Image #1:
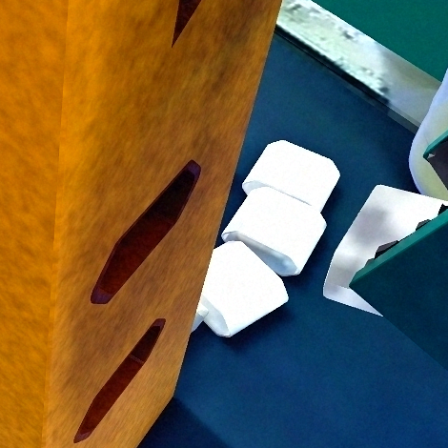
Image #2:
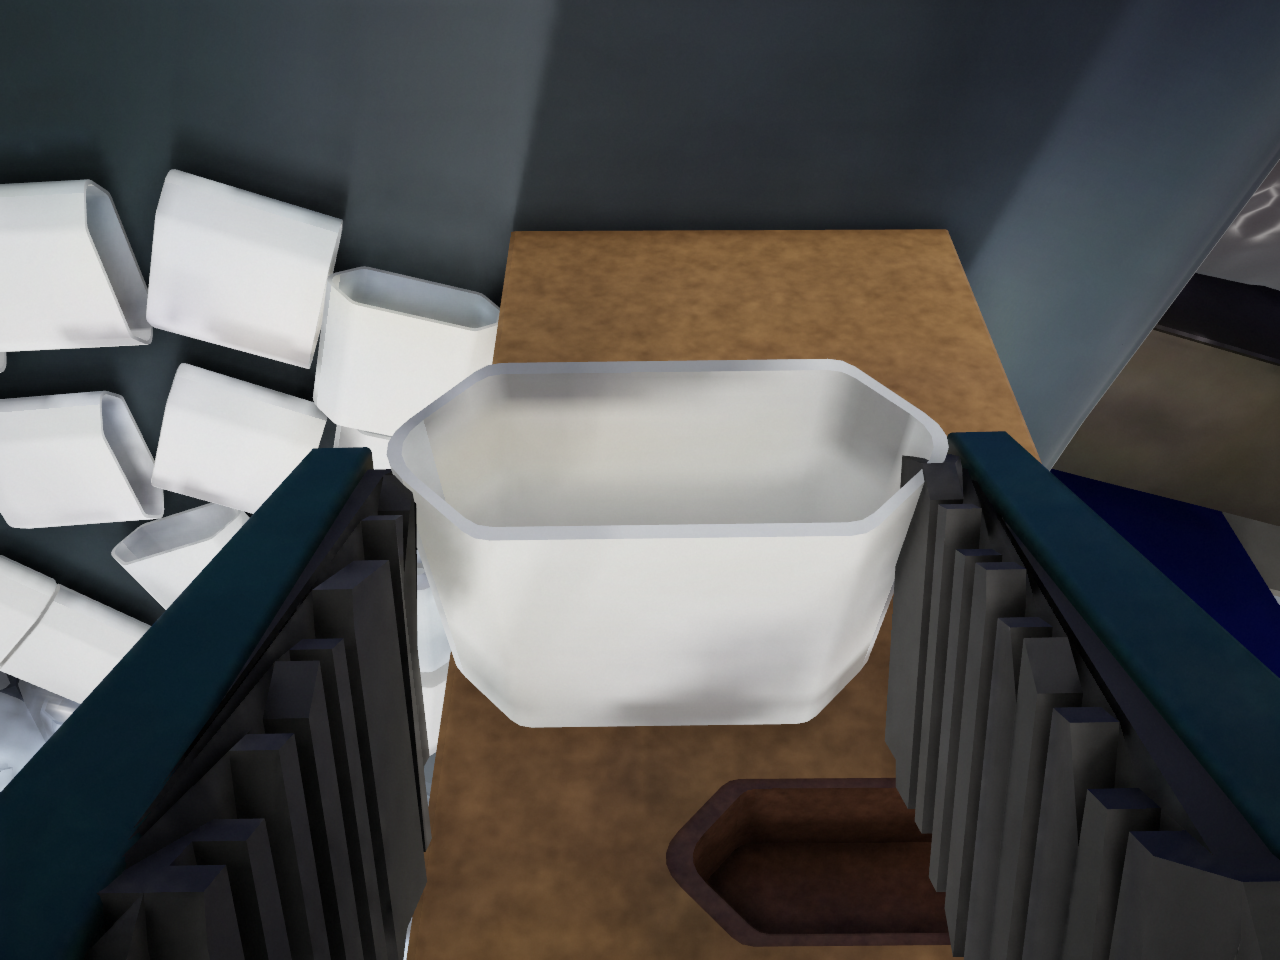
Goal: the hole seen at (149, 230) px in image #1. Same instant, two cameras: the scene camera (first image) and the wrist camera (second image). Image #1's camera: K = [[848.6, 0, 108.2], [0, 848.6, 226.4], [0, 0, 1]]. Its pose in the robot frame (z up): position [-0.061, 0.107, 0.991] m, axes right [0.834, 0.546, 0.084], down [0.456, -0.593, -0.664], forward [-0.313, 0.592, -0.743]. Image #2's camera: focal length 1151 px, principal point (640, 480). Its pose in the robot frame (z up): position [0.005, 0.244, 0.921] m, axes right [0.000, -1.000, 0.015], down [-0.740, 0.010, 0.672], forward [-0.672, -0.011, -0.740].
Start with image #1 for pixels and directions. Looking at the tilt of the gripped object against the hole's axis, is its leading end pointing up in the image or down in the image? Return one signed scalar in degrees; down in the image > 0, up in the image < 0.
10
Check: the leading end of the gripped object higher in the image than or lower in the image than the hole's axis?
Higher
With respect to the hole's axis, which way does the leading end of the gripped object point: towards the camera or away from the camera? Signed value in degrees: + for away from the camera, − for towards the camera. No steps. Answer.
10
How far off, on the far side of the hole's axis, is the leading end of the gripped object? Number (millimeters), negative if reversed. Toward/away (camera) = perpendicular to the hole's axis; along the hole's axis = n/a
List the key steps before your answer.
Image #1: leading end at (353, 239), hole at (149, 230)
Image #2: leading end at (661, 653), hole at (872, 856)
Let g be the gap along the axis, d the offset away from image #1's camera, and s the offset downward in image #1
s ≈ -18.3 mm
In image #1 it looks 39.3 mm out along the axis: 0.96 g + 0.27 d + 0.01 s = 39.3
In image #2 it looks -21.2 mm across the axis (right is positive): -0.91 d + 0.43 s = -21.2
Solving: g = 37.0 mm, d = 14.6 mm
=> 14.6
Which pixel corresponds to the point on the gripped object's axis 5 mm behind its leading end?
(376, 246)
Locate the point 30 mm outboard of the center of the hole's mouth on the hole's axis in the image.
(275, 298)
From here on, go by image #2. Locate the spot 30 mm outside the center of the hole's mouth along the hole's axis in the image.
(917, 686)
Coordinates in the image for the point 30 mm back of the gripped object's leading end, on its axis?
(667, 455)
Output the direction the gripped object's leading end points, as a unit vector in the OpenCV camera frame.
[0.00, 0.55, 0.84]
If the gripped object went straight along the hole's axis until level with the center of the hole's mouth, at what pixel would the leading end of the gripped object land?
(657, 873)
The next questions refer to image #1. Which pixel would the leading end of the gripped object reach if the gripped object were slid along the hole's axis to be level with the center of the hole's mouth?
(203, 164)
